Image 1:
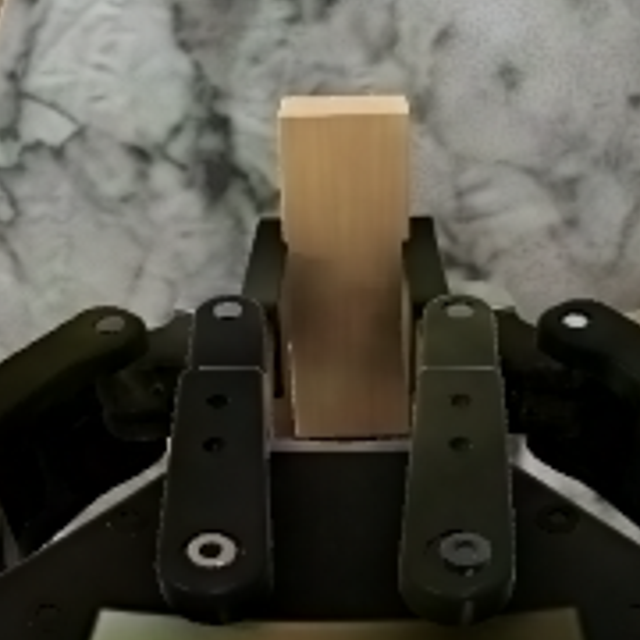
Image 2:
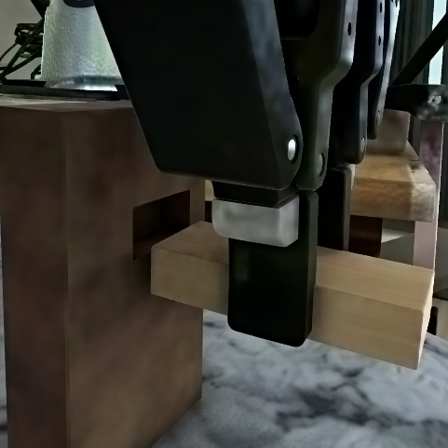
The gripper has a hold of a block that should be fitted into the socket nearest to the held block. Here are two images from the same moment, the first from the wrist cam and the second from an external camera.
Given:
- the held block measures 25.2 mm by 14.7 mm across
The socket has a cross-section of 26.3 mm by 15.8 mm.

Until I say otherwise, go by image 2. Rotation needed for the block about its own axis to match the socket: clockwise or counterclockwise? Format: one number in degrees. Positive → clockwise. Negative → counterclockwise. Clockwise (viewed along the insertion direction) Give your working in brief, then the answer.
Across its leading end, its midline runs from (176, 276) to (177, 231)
Matched to the socket, that would run from (175, 277) to (177, 231)
So it's rolled about 1° counterclockwise
Answer: 1
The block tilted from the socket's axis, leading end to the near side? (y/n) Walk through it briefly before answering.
If it were straight, the block would be seen about 54° from end-on
It's seen about 58° from end-on
Its rear end leans 58 - 54 = 4° to the far side, so its leading end points to the near side
Answer: yes
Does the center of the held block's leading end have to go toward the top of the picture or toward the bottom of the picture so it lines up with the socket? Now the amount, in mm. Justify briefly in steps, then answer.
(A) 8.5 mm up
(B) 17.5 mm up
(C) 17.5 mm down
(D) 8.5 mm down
Leading end at (176, 254), socket at (163, 222)
Gap along the axis ≈ 5.5 mm
Pushed straight in, it lands at (162, 251)
Its miss has a component of 28.3 px toward the bottom of the picture
Scale that way ≈ 3.32 px/mm
Offset = 28.3 / 3.32 = 8.5 mm
Answer: A
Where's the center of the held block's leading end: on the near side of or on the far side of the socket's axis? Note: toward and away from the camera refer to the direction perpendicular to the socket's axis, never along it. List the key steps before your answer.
Image 2: leading end at (176, 254), socket at (163, 222)
Image 1: leading end at (351, 418), socket at (348, 461)
Let g be the gap along the axis, d the offset away from image 2's camera, and s the offset downward in image 2
s ≈ 8.5 mm
In image 2 it looks 6.3 mm out along the axis: 0.79 g + 0.62 d - 0.02 s = 6.3
In image 1 it looks 0.3 mm across the axis (right is positive): -0.92 d + 0.4 s = 0.3
Solving: g = 5.5 mm, d = 3.4 mm
Answer: far side
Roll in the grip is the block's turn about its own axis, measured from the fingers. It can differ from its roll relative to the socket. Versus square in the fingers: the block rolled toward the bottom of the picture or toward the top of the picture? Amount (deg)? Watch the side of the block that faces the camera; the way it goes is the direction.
1° down
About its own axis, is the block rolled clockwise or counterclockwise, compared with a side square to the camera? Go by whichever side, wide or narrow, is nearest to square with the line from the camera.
counterclockwise
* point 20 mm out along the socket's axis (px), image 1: (351, 393)
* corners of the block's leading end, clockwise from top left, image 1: (298, 401), (404, 399), (408, 435), (295, 438)
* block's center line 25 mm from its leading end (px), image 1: (349, 327)
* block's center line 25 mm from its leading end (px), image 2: (248, 272)
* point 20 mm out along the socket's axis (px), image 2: (217, 233)
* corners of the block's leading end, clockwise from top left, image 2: (150, 245), (200, 219), (198, 261), (149, 294)
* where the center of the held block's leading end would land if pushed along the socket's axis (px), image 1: (351, 436)
